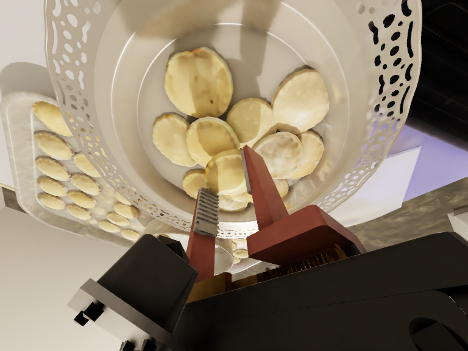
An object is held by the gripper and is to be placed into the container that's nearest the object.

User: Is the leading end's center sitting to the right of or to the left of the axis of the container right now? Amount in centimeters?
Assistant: 1.17 cm right

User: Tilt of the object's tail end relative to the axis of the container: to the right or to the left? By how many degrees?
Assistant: 7° right

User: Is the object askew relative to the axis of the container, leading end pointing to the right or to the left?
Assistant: left

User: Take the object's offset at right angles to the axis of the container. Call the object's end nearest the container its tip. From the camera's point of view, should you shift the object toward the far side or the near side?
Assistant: The near side

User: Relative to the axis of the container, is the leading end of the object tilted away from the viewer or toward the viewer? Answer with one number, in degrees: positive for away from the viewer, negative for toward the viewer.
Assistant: -5

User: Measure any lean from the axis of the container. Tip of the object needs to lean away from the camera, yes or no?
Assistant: Yes

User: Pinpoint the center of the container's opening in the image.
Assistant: [222, 152]

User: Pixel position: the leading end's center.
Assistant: [231, 175]

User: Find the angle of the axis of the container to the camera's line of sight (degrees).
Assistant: 29

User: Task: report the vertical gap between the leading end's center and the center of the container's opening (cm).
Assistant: 2.22

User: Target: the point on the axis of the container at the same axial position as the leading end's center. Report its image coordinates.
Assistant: [219, 164]

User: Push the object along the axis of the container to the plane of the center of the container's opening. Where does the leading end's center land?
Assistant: [232, 162]

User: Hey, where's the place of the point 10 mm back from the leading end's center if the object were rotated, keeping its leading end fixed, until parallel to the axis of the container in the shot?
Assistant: [231, 182]

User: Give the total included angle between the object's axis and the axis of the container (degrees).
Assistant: 9
